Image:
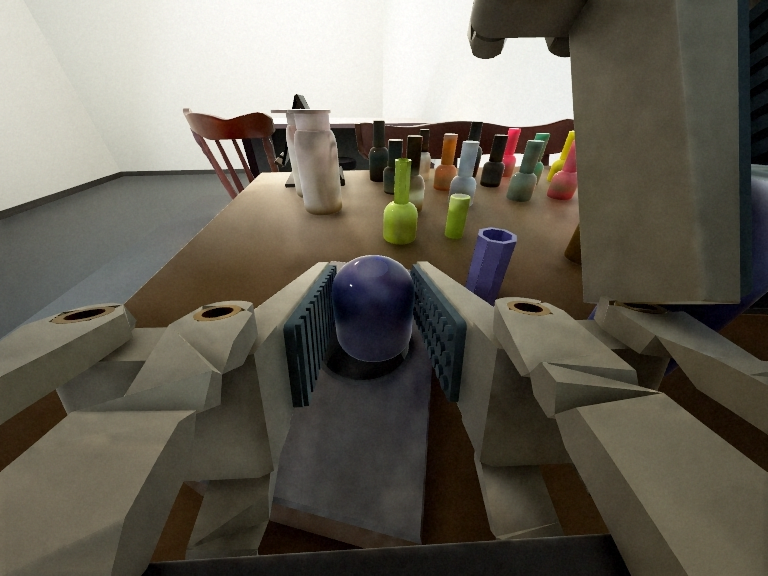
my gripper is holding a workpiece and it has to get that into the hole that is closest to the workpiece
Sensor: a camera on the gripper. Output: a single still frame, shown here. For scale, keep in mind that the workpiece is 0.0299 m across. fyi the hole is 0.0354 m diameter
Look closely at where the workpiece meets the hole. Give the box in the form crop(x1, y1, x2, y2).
crop(280, 230, 480, 430)
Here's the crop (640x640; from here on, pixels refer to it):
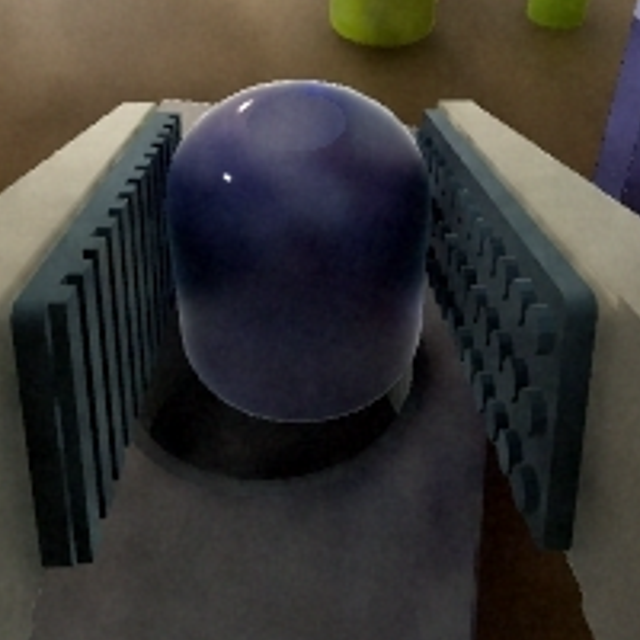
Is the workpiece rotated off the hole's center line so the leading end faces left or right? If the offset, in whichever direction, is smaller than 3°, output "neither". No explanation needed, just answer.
neither
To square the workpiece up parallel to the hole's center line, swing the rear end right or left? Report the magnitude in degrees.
0°
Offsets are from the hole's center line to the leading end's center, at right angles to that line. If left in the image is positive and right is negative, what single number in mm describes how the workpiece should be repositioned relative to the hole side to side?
+4.1 mm
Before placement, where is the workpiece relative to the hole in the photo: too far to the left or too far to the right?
It's too far to the right.
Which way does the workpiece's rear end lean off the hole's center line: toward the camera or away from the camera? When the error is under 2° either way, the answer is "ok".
Toward
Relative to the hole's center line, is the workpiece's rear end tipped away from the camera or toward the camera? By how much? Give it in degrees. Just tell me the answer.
Toward, 4°
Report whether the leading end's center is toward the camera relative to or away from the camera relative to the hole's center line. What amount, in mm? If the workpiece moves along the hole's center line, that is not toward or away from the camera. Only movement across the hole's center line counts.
Away, 3.3 mm
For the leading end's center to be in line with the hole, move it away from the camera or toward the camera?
Toward
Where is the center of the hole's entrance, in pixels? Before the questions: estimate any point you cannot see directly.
(270, 354)
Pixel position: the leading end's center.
(302, 327)
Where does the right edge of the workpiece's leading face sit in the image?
(416, 321)
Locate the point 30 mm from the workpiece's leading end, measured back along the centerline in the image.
(297, 140)
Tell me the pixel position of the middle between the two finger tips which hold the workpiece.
(299, 186)
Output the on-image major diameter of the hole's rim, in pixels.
289 px
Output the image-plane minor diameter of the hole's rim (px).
219 px
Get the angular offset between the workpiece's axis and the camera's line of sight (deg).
40°
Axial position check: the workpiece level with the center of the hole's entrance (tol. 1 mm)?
Yes
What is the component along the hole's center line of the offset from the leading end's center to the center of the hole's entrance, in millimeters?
0.9 mm
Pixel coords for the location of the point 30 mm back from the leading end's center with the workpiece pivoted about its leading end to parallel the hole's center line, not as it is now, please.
(298, 128)
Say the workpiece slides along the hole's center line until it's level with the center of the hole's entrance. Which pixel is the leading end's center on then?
(302, 332)
